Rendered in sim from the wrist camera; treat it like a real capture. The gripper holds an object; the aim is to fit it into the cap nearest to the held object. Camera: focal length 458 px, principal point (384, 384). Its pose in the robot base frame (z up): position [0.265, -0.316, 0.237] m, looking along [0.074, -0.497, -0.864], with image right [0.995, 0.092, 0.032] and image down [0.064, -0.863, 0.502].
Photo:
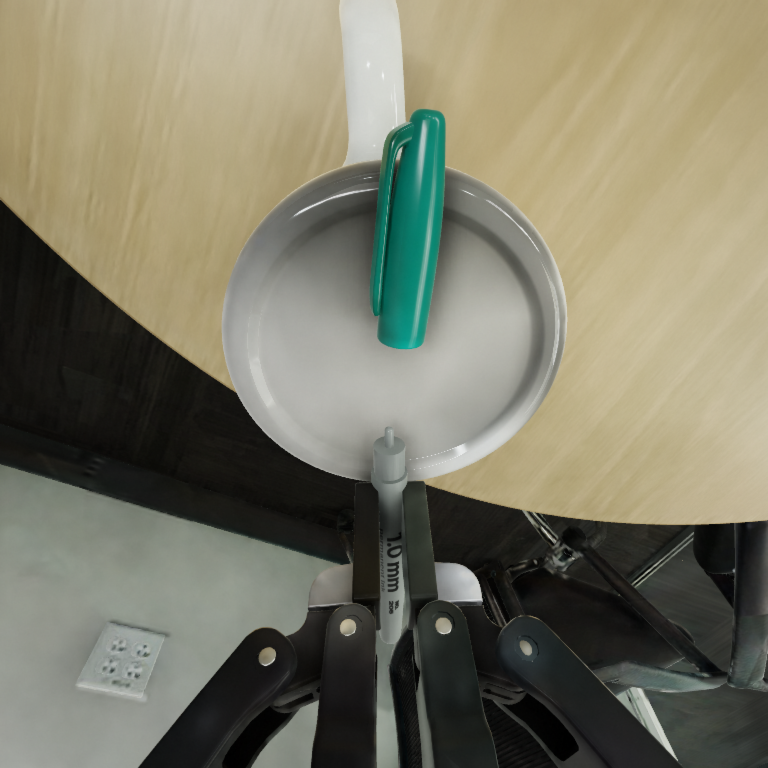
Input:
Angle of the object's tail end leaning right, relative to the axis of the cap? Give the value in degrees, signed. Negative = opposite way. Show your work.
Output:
Leading end at (389, 427)
50 mm back along its center line: (390, 546)
If it were straight, that would be at (374, 544)
The difference has a component of 15.3 px right
At about 2.9 px/mm, that's 15.3 / 2.9 = 5.3 mm
Its tail end leans asin(5.3 / 50) = 6° that way, so its leading end points left
=> 6
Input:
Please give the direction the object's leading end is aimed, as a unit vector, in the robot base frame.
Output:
[-0.10, 0.99, -0.01]
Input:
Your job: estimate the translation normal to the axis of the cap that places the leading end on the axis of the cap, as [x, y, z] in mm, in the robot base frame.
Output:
[0.2, 0.0, 0.0]
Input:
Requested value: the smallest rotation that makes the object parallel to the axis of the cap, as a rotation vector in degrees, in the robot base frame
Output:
[1, 0, -6]
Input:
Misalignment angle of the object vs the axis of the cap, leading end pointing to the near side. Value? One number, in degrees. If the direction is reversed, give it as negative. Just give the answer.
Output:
0
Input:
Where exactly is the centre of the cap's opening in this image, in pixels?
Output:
(400, 339)
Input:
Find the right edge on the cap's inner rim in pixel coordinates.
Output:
(421, 341)
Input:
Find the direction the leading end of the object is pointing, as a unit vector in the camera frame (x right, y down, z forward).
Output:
[-0.01, -0.87, -0.50]
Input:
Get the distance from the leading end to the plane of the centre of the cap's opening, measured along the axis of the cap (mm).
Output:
28.2 mm
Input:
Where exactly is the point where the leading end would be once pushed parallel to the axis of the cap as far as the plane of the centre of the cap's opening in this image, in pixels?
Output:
(399, 339)
